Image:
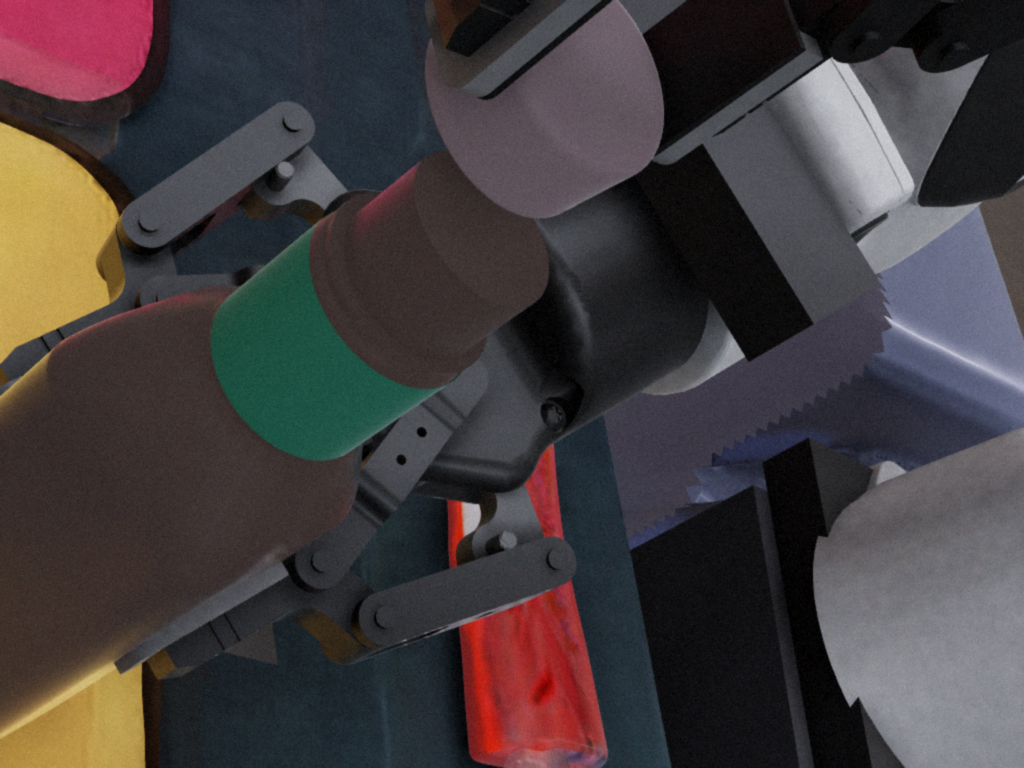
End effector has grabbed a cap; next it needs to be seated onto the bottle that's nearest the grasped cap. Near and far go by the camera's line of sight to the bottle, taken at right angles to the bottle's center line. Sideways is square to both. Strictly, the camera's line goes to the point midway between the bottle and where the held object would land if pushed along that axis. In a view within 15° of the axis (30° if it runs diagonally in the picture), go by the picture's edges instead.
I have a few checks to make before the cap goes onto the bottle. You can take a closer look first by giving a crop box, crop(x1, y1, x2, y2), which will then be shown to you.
crop(180, 0, 690, 510)
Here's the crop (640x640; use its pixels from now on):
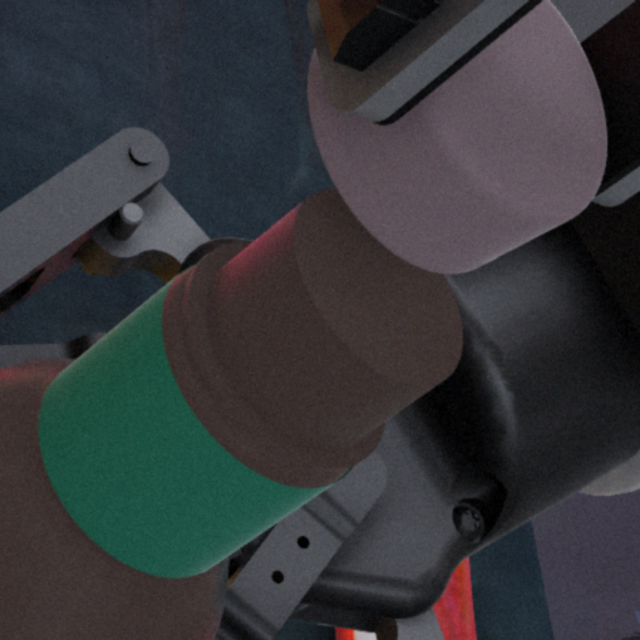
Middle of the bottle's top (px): [382, 285]
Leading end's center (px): [411, 142]
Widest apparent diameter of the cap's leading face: 286 px
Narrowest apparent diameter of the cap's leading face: 171 px
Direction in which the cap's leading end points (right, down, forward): [-0.70, 0.28, 0.66]
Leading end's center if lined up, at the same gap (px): [436, 243]
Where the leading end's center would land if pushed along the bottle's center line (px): [358, 184]

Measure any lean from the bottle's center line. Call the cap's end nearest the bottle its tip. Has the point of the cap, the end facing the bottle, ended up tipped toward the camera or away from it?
Away from it

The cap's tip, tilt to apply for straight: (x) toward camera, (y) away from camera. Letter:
x

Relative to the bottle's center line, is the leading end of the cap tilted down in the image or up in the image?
Up

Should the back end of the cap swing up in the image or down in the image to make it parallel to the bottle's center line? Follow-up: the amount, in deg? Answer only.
Up, 8 degrees

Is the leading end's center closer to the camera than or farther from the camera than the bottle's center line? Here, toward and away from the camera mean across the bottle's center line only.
Farther

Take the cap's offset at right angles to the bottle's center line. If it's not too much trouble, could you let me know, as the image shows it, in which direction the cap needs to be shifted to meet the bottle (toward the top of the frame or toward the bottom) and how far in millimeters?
Toward the bottom of the frame, 13.0 mm

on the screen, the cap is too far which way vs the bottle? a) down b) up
b
